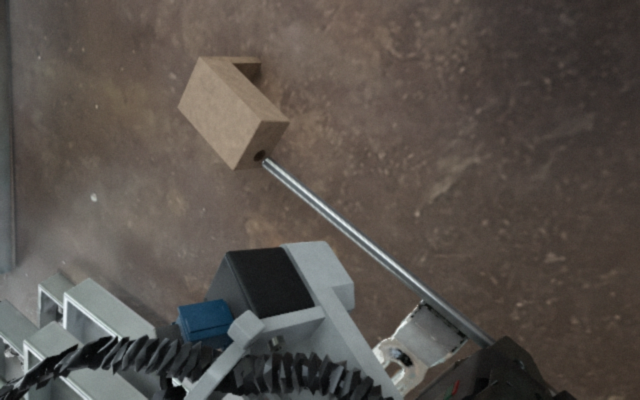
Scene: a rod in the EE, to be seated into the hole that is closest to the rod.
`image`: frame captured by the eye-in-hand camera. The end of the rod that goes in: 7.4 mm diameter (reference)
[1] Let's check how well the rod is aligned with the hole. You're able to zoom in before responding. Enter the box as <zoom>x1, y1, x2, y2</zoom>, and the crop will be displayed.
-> <zoom>220, 110, 320, 210</zoom>
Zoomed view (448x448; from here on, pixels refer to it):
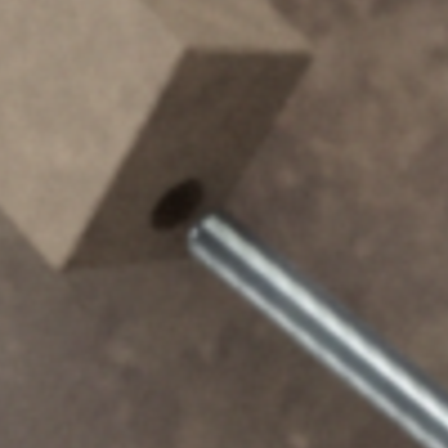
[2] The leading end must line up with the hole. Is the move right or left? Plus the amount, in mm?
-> 0.5 mm left
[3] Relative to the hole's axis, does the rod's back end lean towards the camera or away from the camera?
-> Away
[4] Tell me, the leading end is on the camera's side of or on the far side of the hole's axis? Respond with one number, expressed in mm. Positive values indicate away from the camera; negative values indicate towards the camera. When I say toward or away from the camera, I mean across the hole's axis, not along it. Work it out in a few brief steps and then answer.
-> Leading end at x=203, y=226, hole at x=178, y=205
Gap along the axis ≈ 3.1 mm
Pushed straight in, it lands at x=188, y=211
Its miss has a component of 11.8 px away from the camera
Scale that way ≈ 3.76 px/mm
Offset = 11.8 / 3.76 = 3.1 mm
=> +3.1
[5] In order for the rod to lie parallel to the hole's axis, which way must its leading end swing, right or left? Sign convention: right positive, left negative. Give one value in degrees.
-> +7
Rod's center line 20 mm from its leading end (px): x=315, y=319
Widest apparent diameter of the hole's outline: 68 px
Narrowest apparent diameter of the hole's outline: 33 px
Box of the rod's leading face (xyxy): [182, 203, 223, 249]
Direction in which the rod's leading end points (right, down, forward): [-0.75, -0.61, 0.24]
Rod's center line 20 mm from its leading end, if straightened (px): x=299, y=330
